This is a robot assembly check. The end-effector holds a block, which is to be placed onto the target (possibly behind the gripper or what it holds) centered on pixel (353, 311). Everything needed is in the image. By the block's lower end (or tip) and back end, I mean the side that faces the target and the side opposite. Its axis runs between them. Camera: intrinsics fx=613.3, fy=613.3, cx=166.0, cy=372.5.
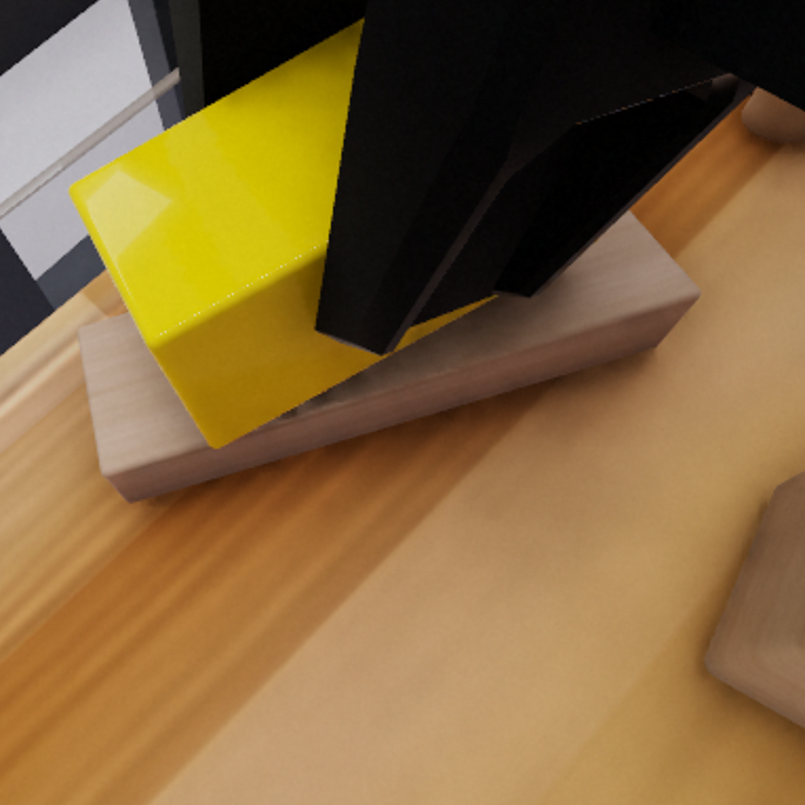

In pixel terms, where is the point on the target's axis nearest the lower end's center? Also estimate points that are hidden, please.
[354, 300]

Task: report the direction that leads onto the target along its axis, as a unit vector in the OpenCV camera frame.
[0.23, 0.48, 0.85]

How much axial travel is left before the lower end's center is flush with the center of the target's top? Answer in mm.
3 mm

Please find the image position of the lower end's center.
[347, 281]

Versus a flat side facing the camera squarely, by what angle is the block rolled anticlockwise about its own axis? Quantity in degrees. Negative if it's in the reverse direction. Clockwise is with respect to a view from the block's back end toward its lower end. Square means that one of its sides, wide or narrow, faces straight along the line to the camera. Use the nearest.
28.1

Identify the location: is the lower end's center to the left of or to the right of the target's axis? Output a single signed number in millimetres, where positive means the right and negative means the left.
-1

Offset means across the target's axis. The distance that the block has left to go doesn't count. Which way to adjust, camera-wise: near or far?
Near.

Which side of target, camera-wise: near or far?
Far.

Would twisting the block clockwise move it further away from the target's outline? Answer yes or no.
No

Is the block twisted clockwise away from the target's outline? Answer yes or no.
No

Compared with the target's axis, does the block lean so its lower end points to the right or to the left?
right

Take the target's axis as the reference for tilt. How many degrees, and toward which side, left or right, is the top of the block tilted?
4.0 degrees, left

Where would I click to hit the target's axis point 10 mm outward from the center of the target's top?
[356, 271]

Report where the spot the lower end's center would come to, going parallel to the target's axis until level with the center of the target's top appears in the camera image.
[347, 292]

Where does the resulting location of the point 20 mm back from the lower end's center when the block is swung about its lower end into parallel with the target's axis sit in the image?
[351, 186]
